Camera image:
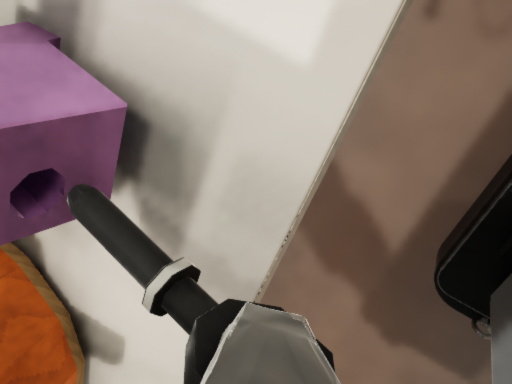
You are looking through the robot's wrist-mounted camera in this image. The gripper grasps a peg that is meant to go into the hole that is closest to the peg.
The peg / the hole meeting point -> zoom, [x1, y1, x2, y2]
[0, 100, 230, 330]
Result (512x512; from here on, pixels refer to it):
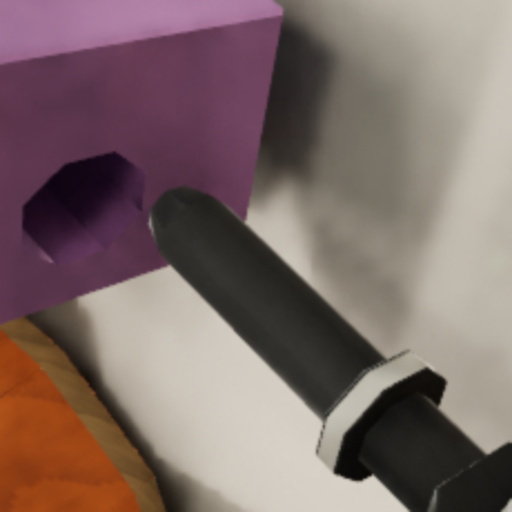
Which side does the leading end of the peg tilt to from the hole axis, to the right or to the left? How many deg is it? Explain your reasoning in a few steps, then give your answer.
Leading end at [171, 206]
30 mm back along its center line: [378, 412]
If it were straight, that would be at [380, 410]
The difference has a component of 2.6 px to the left
At about 12.56 px/mm, that's 2.6 / 12.56 = 0.2 mm
Its tail end leans asin(0.2 / 30) = 0° that way
=> 0 degrees
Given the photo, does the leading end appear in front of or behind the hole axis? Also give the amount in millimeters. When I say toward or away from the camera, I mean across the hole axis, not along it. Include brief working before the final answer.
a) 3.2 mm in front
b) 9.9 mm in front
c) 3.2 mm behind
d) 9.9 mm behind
Leading end at [171, 206], hole at [85, 209]
Gap along the axis ≈ 9.3 mm
Pushed straight in, it lands at [116, 153]
Its miss has a component of 23.4 px toward the viewer
Scale that way ≈ 7.2 px/mm
Offset = 23.4 / 7.2 = 3.2 mm
=> a
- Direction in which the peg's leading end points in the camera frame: [-0.72, -0.56, 0.41]
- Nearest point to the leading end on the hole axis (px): [138, 264]
